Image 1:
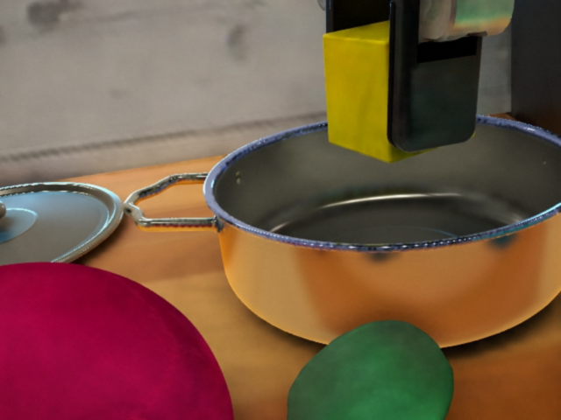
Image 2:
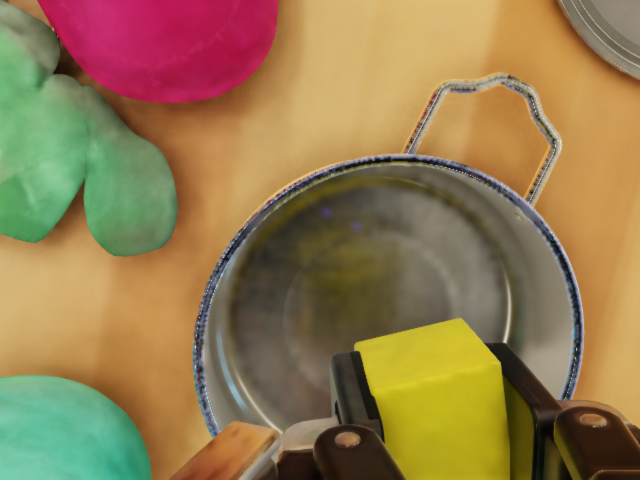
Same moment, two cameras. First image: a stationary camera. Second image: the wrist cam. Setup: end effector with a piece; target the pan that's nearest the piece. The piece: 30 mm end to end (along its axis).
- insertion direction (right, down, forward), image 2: [-0.12, -0.19, 0.97]
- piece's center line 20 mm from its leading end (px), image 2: [440, 418]
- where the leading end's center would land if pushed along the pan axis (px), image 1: [400, 154]
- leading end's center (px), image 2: [415, 383]
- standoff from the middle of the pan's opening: 4 mm
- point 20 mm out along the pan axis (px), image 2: [415, 386]
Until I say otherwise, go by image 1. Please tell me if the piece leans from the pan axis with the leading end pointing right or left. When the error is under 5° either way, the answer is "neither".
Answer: neither
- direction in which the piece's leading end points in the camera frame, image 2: [-0.13, -0.18, 0.98]
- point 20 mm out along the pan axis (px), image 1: [384, 89]
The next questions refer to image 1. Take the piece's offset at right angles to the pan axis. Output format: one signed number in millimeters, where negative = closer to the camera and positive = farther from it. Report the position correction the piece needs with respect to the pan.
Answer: -7
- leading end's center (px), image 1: [399, 140]
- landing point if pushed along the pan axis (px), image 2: [411, 377]
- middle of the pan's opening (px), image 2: [395, 354]
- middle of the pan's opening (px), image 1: [387, 163]
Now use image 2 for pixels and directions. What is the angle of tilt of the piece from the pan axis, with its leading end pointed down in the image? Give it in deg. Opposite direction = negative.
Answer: 1
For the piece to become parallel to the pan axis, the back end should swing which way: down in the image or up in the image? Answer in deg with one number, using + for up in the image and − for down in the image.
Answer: -1
